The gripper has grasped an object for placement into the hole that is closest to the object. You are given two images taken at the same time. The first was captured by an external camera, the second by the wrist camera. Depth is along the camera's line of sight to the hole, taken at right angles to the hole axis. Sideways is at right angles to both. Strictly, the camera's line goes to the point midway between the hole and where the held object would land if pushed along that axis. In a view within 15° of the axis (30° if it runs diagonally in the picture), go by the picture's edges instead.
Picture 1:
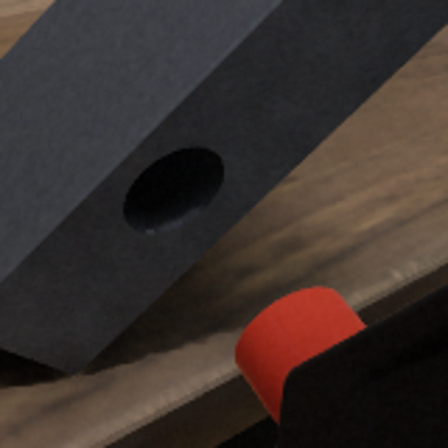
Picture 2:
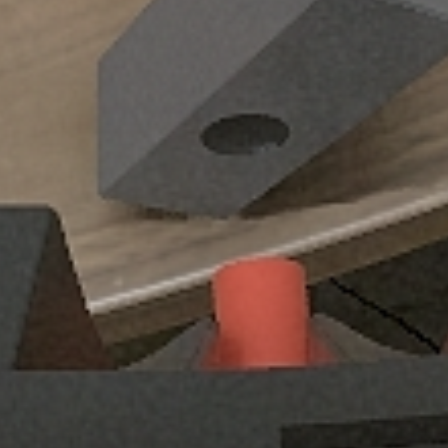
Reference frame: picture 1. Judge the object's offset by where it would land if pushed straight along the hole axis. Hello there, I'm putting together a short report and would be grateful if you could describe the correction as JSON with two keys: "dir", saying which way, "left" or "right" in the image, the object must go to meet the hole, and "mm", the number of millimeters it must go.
{"dir": "left", "mm": 0.6}
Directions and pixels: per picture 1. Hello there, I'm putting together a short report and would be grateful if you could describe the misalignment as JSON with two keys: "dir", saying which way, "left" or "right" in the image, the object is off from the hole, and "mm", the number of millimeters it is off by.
{"dir": "right", "mm": 0.6}
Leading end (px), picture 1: [287, 329]
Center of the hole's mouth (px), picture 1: [174, 191]
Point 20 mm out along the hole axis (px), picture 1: [254, 295]
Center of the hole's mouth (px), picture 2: [245, 135]
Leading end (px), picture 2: [258, 272]
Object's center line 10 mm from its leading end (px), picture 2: [263, 329]
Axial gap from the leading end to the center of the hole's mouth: 26.4 mm
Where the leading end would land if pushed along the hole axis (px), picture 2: [245, 133]
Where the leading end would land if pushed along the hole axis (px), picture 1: [176, 187]
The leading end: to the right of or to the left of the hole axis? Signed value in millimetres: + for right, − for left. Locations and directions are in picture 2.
0.0
